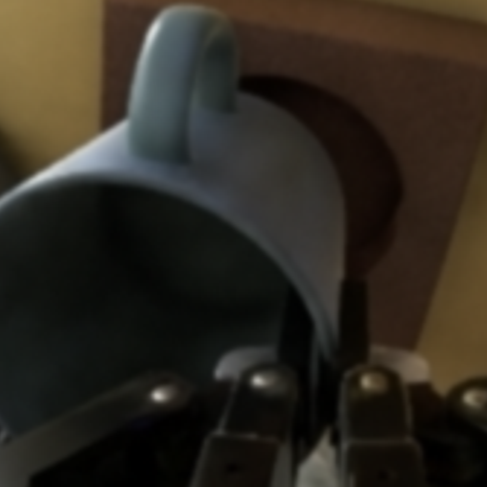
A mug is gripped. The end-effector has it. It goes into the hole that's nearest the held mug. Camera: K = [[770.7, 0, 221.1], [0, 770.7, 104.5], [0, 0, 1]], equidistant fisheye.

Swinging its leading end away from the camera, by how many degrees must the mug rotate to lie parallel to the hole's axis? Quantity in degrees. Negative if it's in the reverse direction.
-10
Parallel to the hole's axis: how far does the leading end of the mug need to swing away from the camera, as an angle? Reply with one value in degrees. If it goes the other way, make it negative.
-10
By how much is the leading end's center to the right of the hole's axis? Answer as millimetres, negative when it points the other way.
-14
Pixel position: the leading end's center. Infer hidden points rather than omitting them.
(219, 208)
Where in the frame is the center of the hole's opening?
(271, 195)
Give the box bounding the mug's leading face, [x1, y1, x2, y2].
[103, 88, 343, 314]
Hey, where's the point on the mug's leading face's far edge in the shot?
(180, 303)
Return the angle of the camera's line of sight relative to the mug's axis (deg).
26°
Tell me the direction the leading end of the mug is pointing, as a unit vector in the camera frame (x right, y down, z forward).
[0.22, -0.26, 0.94]
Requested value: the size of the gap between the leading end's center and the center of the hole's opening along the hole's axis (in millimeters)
12 mm
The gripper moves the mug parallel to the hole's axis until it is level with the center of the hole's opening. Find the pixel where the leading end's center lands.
(228, 188)
